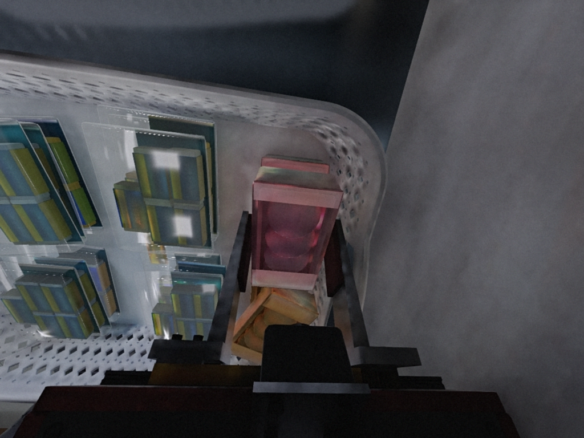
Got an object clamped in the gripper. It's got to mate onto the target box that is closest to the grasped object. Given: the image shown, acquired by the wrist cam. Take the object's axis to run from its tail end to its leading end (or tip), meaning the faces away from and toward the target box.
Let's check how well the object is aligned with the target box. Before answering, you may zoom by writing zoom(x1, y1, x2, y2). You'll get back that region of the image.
zoom(180, 90, 400, 310)
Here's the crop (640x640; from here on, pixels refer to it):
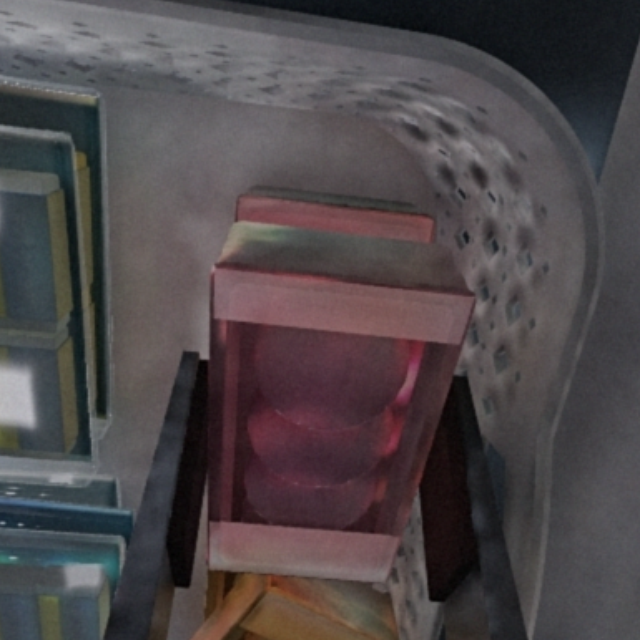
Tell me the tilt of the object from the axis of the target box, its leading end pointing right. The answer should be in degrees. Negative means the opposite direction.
1
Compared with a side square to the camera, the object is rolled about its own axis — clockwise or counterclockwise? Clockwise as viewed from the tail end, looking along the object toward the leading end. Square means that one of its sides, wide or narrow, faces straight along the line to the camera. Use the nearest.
Clockwise
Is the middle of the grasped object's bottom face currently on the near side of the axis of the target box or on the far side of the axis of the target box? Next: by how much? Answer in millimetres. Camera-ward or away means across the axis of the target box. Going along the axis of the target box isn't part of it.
Near side, 0.2 mm
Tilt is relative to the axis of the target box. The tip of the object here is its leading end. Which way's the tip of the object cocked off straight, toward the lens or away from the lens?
Toward
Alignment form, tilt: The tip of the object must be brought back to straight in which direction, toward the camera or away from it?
The tip must be brought back 11° away from the camera.
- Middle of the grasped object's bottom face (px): [318, 396]
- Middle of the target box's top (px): [316, 373]
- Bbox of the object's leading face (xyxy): [220, 219, 455, 519]
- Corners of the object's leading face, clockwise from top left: [230, 219], [455, 246], [380, 519], [220, 505]
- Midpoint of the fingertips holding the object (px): [321, 399]
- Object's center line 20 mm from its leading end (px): [317, 452]
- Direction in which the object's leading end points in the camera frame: [0.00, -0.60, 0.80]
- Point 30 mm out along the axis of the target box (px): [317, 429]
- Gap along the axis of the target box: 14.1 mm
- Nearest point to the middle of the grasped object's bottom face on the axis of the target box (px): [317, 397]
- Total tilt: 11 degrees
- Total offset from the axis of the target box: 0.4 mm
